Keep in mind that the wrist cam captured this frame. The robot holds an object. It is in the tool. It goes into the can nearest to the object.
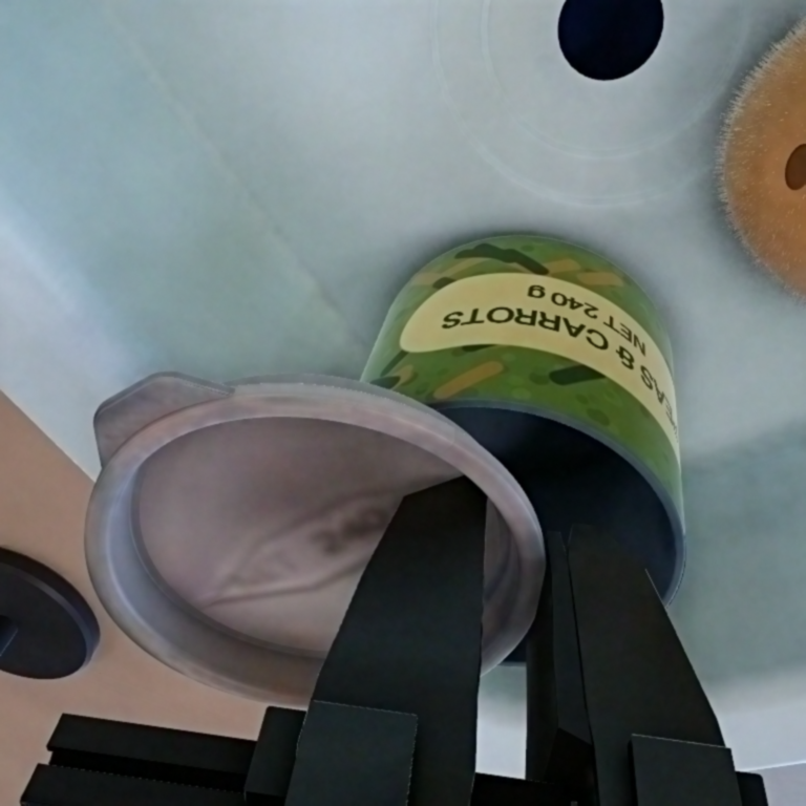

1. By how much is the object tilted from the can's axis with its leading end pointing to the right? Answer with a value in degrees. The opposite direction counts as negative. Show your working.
Leading end at (321,530)
10 mm back along its center line: (313,583)
If it were straight, that would be at (301,581)
The difference has a component of 12.2 px to the right
At about 7.18 px/mm, that's 12.2 / 7.18 = 1.7 mm
Its rear end leans asin(1.7 / 10) = 10° that way, so its leading end points to the left
Answer: -10
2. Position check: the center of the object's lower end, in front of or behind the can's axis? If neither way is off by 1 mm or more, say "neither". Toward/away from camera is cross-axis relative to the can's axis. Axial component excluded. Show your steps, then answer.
Leading end at (321,530), can at (491,549)
Gap along the axis ≈ 17.0 mm
Pushed straight in, it lands at (349,457)
Its miss has a component of 51.5 px toward the viewer
Scale that way ≈ 4.32 px/mm
Offset = 51.5 / 4.32 = 11.9 mm
Answer: In front
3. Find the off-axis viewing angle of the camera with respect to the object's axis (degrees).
47
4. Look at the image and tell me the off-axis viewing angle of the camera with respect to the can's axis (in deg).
46
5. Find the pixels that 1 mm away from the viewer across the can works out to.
4.1
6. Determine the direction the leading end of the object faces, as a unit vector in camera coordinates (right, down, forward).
[0.03, -0.62, 0.78]
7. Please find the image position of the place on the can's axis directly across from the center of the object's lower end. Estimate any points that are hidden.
(477,628)
